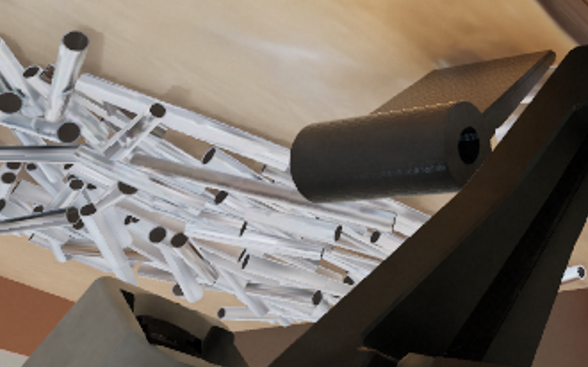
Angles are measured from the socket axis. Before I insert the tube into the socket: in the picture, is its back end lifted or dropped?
Lifted
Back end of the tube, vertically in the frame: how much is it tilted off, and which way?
19°, up
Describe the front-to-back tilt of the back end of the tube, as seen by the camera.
Leaning away from the camera
